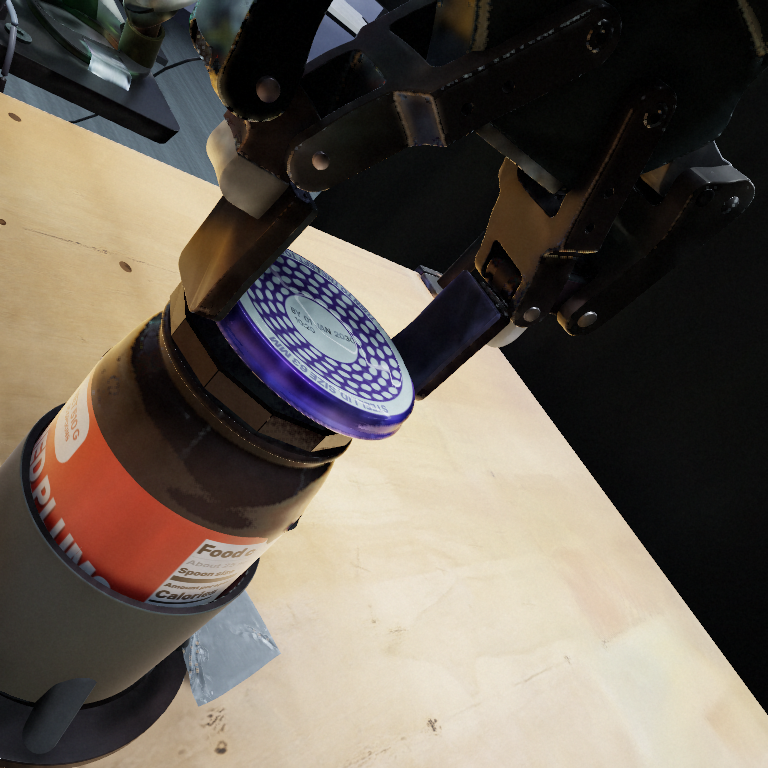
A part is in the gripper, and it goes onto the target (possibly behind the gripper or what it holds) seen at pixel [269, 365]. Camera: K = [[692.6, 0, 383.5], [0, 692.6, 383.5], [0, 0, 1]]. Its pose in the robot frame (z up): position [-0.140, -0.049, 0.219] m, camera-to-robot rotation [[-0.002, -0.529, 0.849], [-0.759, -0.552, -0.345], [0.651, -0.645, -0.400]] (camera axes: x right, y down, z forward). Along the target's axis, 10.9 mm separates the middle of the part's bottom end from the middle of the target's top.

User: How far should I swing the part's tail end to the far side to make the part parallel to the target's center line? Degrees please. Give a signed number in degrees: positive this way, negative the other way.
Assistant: -1
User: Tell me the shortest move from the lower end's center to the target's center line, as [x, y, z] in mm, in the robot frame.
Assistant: [-3.8, 4.8, 0.0]
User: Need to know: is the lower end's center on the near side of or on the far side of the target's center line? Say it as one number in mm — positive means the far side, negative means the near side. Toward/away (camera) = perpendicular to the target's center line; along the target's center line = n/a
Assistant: 4.8
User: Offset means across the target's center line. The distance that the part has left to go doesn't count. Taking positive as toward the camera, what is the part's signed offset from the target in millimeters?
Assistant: -4.8 mm
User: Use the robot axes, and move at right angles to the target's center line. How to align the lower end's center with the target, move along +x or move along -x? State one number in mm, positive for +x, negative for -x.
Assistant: -3.8
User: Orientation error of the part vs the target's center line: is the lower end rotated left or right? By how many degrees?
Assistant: left, 1°
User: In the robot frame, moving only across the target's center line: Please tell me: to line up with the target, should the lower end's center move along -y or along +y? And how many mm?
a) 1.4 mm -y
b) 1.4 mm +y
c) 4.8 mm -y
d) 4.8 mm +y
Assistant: d
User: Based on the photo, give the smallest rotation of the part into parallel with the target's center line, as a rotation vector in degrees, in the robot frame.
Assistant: [-1, -1, 0]
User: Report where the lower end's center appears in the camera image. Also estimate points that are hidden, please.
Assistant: (309, 342)
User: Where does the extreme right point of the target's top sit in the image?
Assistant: (354, 440)
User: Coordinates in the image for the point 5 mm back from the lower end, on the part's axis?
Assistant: (321, 330)
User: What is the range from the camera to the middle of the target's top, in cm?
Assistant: 18.9 cm
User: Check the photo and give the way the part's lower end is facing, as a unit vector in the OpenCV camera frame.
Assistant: [-0.66, 0.64, 0.38]
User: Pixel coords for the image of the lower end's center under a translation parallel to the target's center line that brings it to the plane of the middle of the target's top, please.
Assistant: (285, 368)
